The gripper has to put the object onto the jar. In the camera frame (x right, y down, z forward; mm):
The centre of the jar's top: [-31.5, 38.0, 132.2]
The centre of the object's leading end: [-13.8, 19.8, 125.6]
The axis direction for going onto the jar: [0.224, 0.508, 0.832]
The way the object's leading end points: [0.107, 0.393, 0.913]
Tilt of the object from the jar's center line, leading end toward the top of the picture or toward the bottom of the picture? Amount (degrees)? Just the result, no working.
8 degrees up

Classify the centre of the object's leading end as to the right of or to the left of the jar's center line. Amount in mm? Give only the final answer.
20.6 mm right

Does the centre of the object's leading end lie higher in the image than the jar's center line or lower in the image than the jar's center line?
Higher

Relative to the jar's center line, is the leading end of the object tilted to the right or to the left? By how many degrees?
7 degrees left
